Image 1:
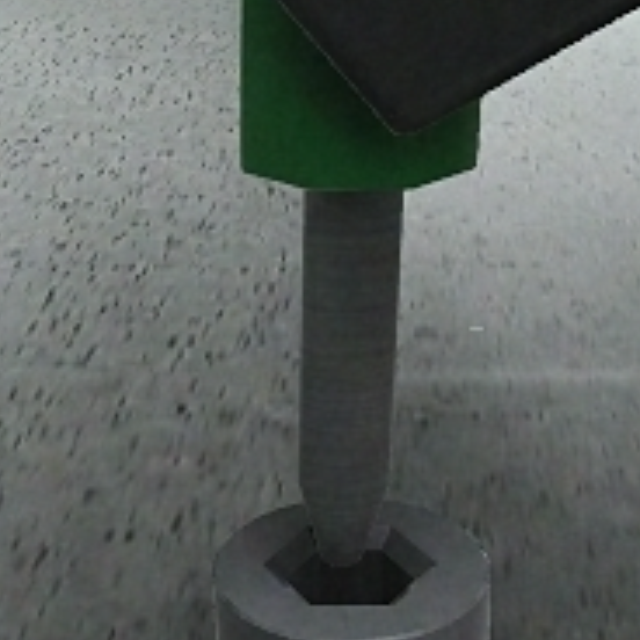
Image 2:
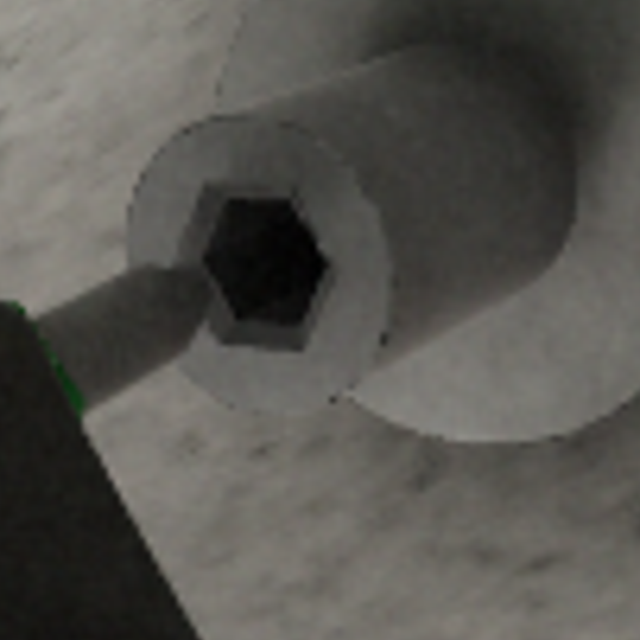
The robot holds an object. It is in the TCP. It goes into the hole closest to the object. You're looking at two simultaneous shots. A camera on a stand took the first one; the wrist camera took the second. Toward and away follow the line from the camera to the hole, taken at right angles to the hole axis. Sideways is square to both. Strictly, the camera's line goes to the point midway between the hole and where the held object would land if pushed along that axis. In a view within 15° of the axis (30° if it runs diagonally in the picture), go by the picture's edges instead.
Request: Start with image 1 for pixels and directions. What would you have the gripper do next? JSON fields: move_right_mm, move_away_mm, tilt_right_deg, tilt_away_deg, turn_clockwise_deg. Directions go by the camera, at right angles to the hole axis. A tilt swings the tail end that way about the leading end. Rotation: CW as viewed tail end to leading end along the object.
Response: {"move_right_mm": 0.6, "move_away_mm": 3.6, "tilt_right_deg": -3, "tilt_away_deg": -4, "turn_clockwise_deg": 0}
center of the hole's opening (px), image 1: (349, 564)
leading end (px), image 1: (340, 559)
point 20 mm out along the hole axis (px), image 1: (344, 338)
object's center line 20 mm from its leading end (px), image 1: (349, 319)
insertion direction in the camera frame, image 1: [0.10, 0.87, 0.48]
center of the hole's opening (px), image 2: (254, 265)
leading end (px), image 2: (195, 289)
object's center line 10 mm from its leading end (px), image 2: (132, 325)
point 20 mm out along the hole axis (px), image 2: (105, 335)
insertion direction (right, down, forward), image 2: [0.57, -0.13, 0.81]
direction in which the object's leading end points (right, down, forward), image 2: [0.50, -0.14, 0.85]
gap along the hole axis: 0.27 cm
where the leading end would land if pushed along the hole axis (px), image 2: (213, 281)
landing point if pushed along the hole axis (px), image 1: (341, 588)
